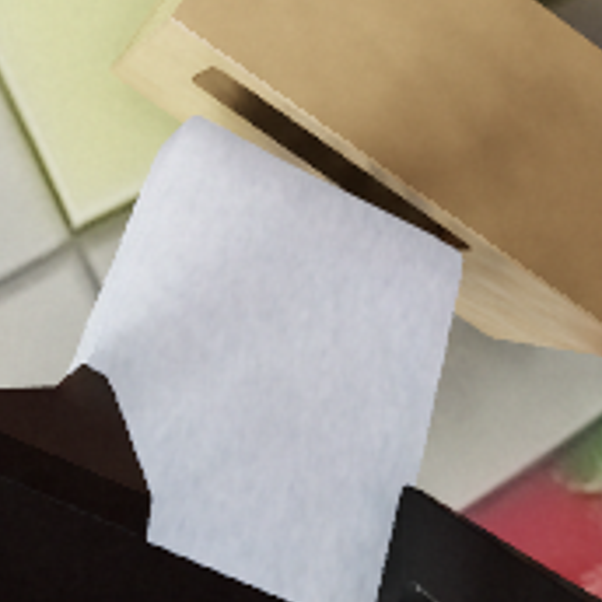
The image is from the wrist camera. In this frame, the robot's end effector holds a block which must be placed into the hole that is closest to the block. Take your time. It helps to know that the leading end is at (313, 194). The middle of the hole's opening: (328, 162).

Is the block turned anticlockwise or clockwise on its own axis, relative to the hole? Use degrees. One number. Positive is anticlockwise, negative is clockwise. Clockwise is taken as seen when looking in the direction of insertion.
0
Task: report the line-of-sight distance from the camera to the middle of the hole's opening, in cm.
18.7 cm
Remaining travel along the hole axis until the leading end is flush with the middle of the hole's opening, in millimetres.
6.0 mm
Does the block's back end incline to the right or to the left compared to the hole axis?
Right
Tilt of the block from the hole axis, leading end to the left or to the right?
Left
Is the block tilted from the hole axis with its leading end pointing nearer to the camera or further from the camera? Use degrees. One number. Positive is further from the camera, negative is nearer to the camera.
14
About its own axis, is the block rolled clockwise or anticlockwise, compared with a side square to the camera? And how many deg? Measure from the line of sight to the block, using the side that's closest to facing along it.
Clockwise, 20 degrees
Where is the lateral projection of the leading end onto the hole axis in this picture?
(310, 193)
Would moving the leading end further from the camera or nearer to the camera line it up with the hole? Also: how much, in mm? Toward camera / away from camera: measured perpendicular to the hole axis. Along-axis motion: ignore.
Unclear from this view: probably between 5.0 mm nearer and 6.0 mm further. I'd look again from closer, or from another side.
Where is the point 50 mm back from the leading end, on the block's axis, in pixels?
(214, 514)
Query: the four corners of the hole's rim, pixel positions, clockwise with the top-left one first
(186, 79), (214, 64), (478, 250), (429, 249)
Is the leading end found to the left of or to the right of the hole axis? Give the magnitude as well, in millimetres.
Right, 0.5 mm
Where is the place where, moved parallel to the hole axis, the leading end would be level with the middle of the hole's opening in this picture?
(331, 163)
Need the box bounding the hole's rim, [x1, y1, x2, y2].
[186, 64, 478, 250]
